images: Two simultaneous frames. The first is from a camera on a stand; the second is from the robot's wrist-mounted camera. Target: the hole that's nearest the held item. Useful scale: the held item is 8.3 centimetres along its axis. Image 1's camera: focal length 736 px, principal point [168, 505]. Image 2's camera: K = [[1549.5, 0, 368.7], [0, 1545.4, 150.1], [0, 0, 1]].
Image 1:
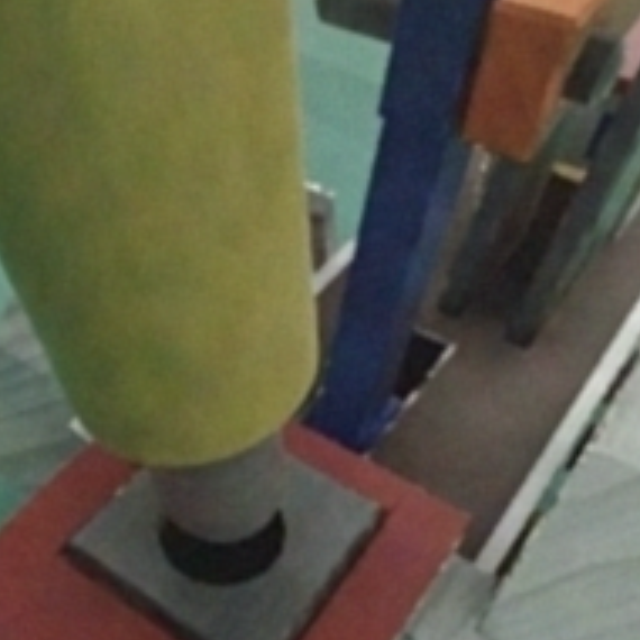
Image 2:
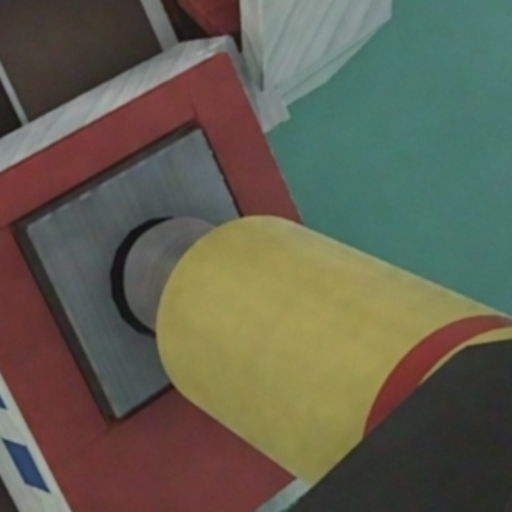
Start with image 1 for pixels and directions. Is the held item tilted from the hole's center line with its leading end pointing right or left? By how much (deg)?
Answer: 11.2° right
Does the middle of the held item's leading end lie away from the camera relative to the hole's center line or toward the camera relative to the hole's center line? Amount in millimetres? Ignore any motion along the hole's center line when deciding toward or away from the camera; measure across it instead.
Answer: 1.9 mm away
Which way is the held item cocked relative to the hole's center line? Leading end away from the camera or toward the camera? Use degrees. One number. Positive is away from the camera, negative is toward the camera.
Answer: 1.8
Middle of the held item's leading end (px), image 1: [226, 497]
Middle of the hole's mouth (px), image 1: [221, 528]
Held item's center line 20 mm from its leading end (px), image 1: [192, 374]
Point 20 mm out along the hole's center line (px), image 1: [230, 412]
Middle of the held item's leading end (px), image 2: [169, 269]
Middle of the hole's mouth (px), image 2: [164, 277]
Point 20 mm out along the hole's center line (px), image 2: [252, 287]
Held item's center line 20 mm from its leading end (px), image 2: [245, 312]
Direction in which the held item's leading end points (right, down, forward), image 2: [-0.52, -0.17, 0.84]
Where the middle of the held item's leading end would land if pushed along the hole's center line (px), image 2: [154, 268]
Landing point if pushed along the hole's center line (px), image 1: [225, 515]
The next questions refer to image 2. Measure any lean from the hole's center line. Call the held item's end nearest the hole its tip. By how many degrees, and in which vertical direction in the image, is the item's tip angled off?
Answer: 11.0° up
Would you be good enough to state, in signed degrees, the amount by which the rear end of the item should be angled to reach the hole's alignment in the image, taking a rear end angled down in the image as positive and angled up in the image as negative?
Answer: -11.0°
